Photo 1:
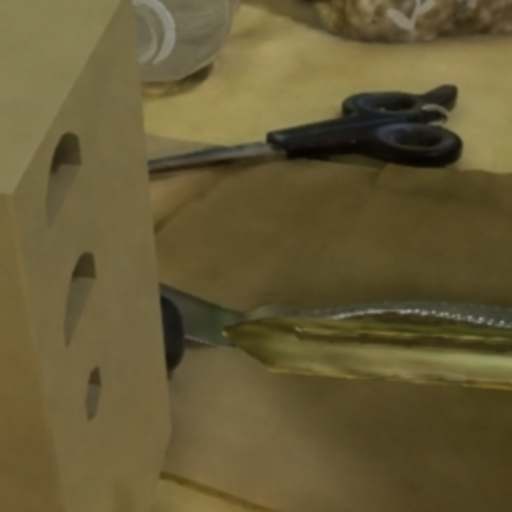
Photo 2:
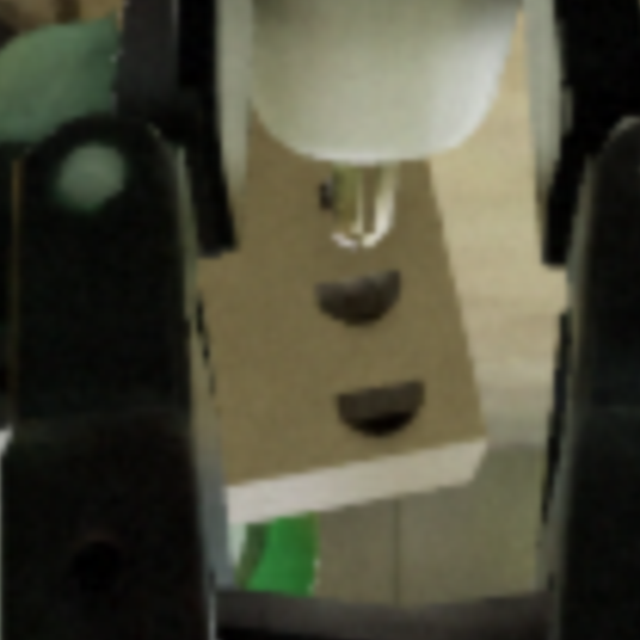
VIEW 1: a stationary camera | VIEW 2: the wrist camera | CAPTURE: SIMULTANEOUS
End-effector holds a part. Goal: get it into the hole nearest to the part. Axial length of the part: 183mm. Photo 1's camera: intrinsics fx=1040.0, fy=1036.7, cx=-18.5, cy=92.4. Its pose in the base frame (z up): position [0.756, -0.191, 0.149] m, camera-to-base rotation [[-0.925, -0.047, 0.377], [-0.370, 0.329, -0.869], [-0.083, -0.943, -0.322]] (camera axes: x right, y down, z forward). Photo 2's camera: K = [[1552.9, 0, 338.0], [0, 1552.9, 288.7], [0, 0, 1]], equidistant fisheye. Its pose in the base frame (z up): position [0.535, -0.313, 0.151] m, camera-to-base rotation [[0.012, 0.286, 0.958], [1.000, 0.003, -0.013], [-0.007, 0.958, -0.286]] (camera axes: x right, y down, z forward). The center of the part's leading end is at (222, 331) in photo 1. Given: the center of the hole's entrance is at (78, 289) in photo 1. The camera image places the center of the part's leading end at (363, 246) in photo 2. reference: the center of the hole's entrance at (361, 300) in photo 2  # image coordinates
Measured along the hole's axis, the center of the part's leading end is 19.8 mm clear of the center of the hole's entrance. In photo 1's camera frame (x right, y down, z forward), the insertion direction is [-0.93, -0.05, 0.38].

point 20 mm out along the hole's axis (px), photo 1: (224, 307)
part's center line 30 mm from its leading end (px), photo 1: (472, 356)
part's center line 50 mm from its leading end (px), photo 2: (369, 145)
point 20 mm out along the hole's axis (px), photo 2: (361, 266)
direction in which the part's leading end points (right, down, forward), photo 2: [0.00, 0.24, 0.97]
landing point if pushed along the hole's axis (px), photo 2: (363, 281)
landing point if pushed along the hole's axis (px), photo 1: (79, 312)
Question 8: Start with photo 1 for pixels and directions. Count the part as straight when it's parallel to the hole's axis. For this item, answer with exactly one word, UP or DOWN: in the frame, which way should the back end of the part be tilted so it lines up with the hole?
DOWN
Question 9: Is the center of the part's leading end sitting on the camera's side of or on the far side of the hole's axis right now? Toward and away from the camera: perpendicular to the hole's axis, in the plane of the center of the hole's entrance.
far side
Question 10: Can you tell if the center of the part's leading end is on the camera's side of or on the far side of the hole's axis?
far side
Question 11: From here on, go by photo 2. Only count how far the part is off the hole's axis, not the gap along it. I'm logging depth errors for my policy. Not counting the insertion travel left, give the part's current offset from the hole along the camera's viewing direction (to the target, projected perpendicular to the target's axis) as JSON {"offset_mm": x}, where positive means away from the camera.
{"offset_mm": 3.5}
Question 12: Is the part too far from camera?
Yes
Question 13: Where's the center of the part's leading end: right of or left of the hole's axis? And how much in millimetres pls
right, 0.4 mm
